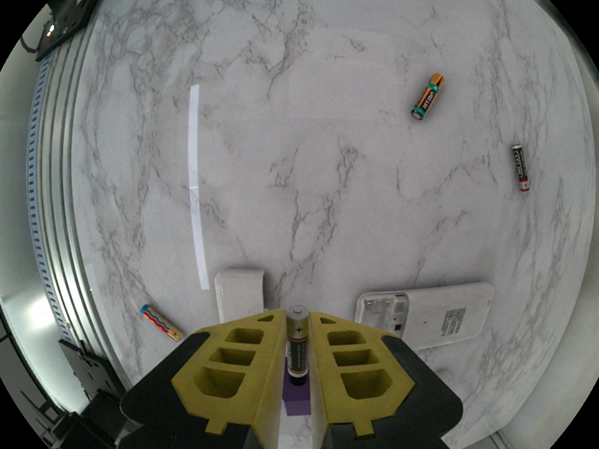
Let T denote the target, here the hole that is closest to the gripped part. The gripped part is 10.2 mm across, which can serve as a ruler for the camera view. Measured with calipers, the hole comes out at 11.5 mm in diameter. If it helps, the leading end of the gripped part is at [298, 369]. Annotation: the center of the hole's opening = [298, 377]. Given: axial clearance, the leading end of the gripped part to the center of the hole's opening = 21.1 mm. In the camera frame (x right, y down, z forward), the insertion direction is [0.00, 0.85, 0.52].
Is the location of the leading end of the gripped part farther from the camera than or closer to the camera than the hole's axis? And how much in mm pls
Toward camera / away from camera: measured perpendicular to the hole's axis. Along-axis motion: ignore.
closer, 3.4 mm

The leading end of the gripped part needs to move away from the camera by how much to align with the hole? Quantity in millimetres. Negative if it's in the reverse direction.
3.4

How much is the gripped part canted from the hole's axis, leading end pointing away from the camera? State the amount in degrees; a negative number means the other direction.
-11

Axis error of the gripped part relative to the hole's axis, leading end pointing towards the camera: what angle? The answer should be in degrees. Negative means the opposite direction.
11

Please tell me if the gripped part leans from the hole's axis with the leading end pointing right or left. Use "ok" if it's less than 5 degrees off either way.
ok
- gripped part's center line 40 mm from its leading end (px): [297, 317]
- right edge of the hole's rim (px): [307, 377]
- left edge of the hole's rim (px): [288, 377]
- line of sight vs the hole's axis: 20 degrees
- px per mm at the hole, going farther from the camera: 1.5
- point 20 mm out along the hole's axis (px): [298, 365]
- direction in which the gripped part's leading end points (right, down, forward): [0.00, 0.93, 0.36]
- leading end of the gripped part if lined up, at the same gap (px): [298, 364]
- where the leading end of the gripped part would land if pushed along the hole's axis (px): [298, 382]
